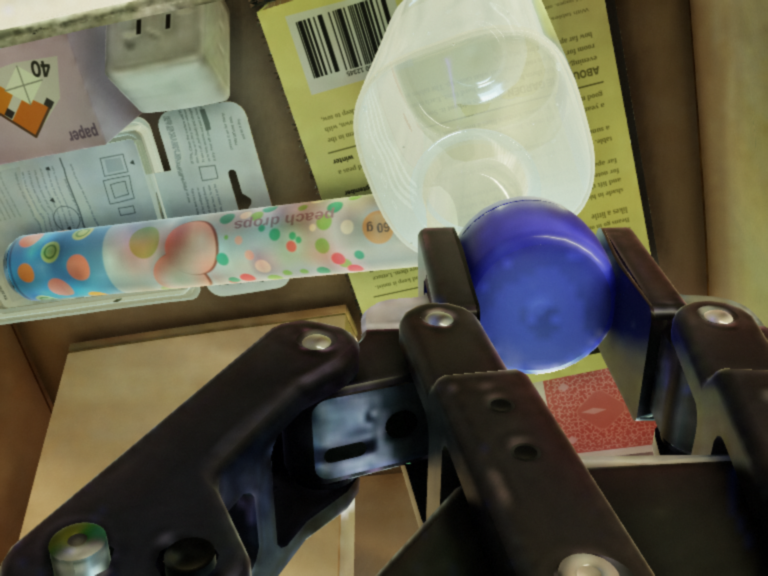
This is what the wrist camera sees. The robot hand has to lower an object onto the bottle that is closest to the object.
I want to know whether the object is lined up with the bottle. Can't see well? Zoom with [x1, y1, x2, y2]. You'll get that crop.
[360, 30, 650, 320]
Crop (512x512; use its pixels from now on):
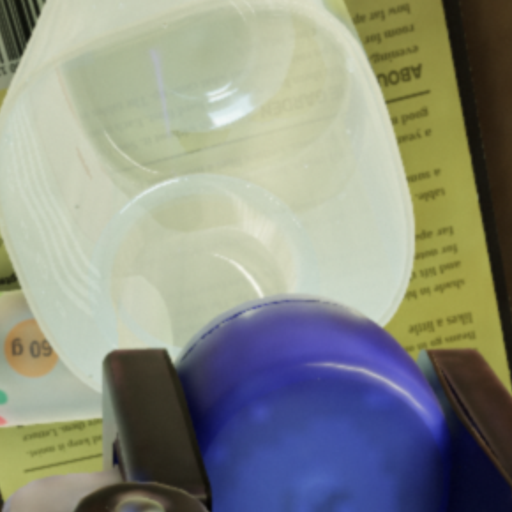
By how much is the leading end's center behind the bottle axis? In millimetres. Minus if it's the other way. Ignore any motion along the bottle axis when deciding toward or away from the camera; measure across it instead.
-3.1
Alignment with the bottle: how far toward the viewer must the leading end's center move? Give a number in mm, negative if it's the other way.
-3.1
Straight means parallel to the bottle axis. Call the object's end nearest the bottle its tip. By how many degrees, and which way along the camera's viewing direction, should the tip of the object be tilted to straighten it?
2° toward the camera
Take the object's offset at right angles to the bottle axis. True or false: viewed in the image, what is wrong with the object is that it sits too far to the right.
True
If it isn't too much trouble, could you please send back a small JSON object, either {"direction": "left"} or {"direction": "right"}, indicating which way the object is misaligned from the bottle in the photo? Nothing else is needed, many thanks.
{"direction": "right"}
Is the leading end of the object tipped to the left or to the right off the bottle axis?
left
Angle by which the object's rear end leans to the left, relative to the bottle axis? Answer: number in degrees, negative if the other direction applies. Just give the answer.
-7
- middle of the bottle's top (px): (203, 338)
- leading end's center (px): (282, 407)
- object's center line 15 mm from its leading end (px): (306, 464)
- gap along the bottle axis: 28.1 mm
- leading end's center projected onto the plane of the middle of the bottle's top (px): (271, 312)
